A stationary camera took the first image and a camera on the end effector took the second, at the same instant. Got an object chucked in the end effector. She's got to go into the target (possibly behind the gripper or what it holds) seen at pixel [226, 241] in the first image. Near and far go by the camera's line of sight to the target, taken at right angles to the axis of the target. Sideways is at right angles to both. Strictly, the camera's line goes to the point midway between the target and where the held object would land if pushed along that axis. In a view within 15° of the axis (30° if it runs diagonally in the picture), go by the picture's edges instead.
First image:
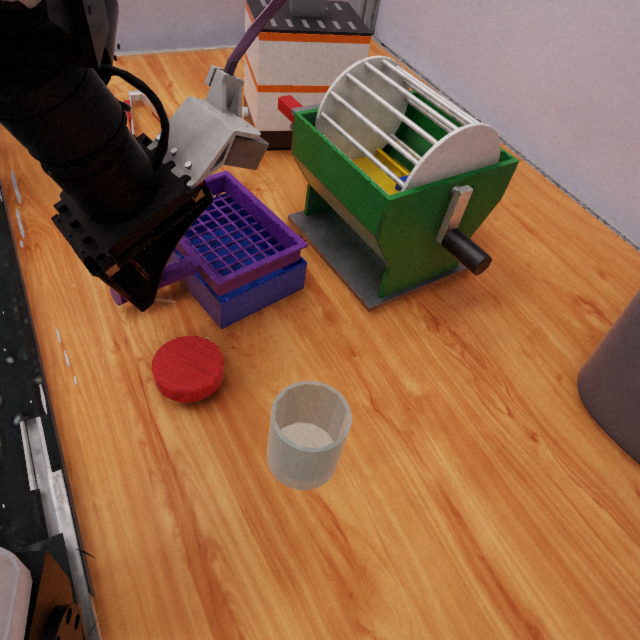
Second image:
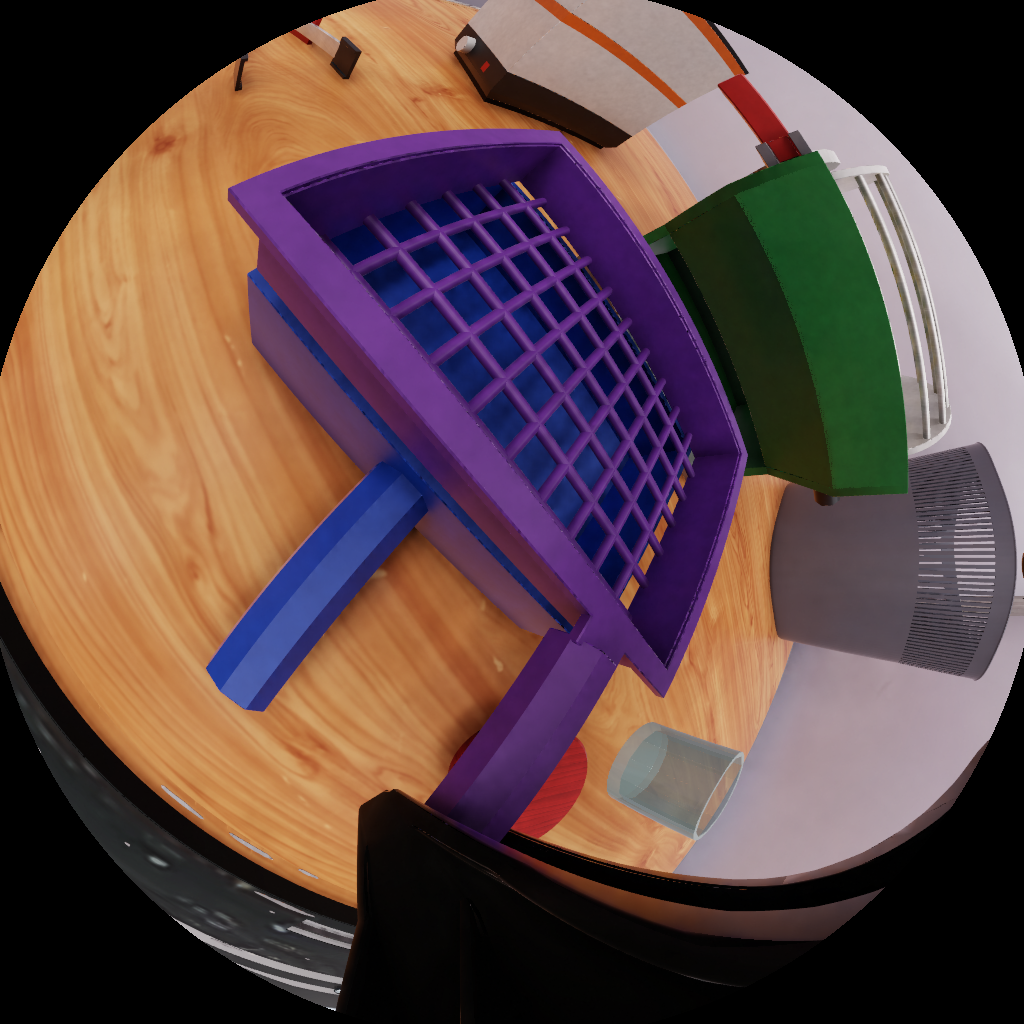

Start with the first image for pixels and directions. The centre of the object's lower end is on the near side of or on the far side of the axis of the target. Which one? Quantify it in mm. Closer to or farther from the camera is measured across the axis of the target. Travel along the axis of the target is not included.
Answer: Near side, 5.6 mm
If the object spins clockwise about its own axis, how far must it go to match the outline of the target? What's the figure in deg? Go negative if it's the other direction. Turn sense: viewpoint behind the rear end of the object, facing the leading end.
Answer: 0
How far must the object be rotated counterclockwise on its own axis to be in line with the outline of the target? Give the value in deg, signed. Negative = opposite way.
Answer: 0
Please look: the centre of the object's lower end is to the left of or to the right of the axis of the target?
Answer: Left
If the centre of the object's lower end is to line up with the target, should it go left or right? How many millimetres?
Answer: Right, 3.4 mm
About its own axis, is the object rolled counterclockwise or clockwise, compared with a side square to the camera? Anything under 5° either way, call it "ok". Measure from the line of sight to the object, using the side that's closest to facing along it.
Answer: Counterclockwise
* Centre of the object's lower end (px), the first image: [222, 238]
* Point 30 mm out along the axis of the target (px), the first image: [225, 217]
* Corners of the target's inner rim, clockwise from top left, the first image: [149, 220], [229, 192], [304, 261], [221, 300]
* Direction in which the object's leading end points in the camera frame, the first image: [-0.15, 0.65, 0.75]
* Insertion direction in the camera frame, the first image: [-0.12, 0.65, 0.75]
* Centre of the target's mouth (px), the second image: [551, 374]
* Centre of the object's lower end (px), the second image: [567, 383]
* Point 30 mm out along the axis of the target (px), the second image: [630, 340]
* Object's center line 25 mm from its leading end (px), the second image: [643, 356]
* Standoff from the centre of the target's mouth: 8.9 mm
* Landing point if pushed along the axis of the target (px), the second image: [546, 392]
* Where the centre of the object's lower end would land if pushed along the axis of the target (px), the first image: [222, 244]
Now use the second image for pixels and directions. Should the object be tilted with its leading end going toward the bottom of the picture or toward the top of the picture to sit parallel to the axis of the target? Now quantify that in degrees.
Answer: Down, 1°
